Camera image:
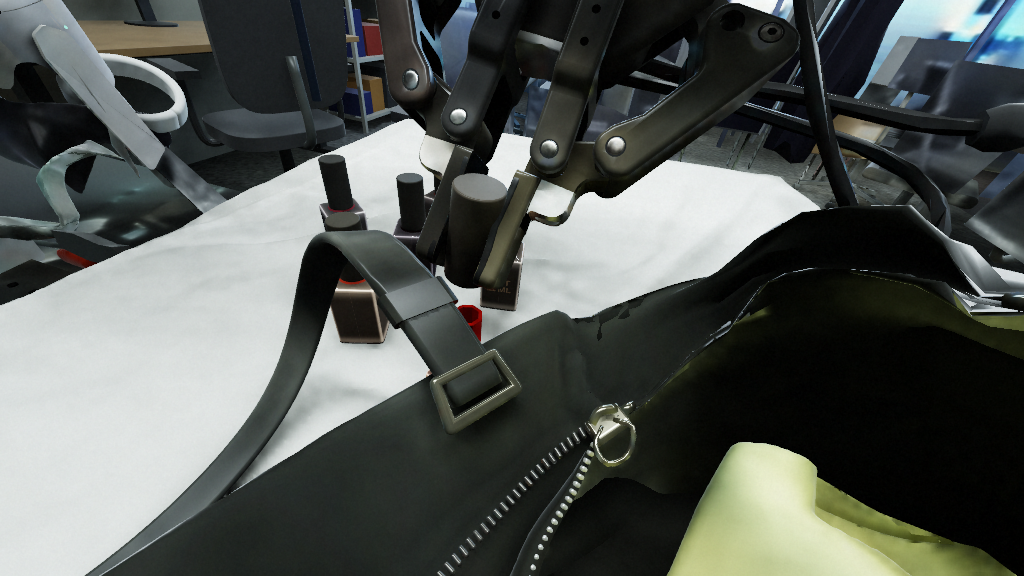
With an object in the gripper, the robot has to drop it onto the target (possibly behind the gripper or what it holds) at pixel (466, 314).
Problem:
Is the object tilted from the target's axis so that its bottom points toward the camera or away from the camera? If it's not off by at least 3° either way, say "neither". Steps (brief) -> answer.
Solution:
If it were straight, the object would be seen about 53° from end-on
It's seen about 49° from end-on
Its top leans 53 - 49 = 4° toward the camera, so its bottom points away from the camera
Final answer: Away

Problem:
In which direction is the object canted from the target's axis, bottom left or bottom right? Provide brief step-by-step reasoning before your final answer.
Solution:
Bottom at (467,273)
30 mm back along its center line: (478,200)
If it were straight, that would be at (468,195)
The difference has a component of 9.6 px right
At about 3.25 px/mm, that's 9.6 / 3.25 = 3.0 mm
Its top leans asin(3.0 / 30) = 6° that way, so its bottom points left
Final answer: Left
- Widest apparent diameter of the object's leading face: 47 px
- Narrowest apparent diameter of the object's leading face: 30 px
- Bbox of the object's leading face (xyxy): [444, 258, 490, 289]
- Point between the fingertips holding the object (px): (461,270)
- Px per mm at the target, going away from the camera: 1.7
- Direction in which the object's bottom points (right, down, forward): [-0.19, 0.72, 0.67]
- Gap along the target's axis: 20.7 mm
